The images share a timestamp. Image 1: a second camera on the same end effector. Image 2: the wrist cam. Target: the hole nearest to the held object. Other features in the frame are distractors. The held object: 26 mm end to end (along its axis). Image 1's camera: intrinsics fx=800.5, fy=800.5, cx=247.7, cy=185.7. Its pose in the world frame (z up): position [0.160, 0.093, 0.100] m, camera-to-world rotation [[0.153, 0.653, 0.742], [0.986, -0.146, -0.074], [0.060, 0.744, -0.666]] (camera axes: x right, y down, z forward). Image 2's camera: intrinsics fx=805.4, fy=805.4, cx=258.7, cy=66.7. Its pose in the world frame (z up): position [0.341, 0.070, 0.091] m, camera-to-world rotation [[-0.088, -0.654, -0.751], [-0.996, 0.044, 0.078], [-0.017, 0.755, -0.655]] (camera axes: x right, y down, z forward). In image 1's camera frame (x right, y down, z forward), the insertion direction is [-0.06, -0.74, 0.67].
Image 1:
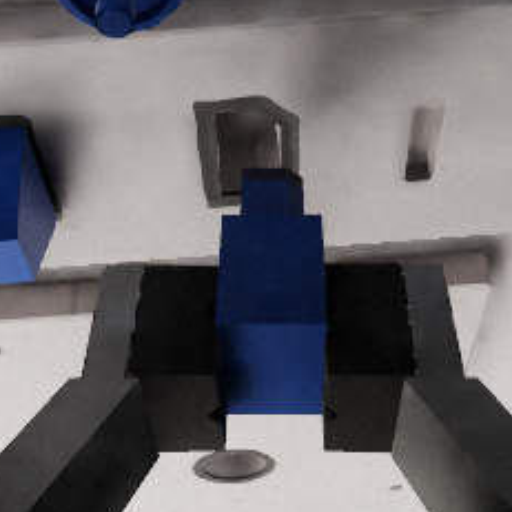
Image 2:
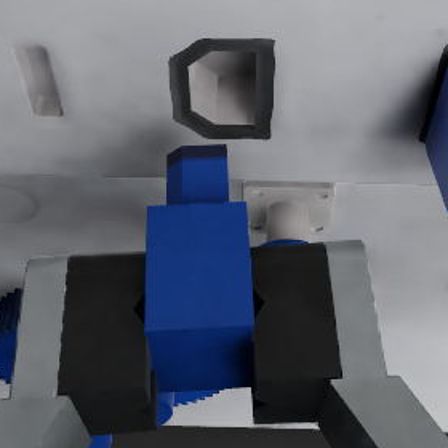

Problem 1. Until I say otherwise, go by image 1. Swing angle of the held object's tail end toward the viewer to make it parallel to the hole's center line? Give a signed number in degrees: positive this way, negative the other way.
-1

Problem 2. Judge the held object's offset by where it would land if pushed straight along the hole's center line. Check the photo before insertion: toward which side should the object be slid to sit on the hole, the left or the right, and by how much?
The left, 3 mm

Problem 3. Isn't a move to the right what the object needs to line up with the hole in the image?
No

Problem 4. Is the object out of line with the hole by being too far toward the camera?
Yes

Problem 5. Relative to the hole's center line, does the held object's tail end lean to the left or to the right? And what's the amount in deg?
Left, 5°

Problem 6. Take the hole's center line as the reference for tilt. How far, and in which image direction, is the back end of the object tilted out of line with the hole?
5° to the left
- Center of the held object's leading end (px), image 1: (273, 208)
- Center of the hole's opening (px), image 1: (249, 155)
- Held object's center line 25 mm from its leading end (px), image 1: (273, 365)
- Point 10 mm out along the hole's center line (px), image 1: (253, 204)
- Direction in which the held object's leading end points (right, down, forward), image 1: [0.03, -0.73, 0.68]
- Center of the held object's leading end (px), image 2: (198, 178)
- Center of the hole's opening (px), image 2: (222, 91)
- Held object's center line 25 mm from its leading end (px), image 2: (202, 354)
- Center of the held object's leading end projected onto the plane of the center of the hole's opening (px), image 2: (204, 103)
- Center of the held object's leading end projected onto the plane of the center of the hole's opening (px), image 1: (266, 140)
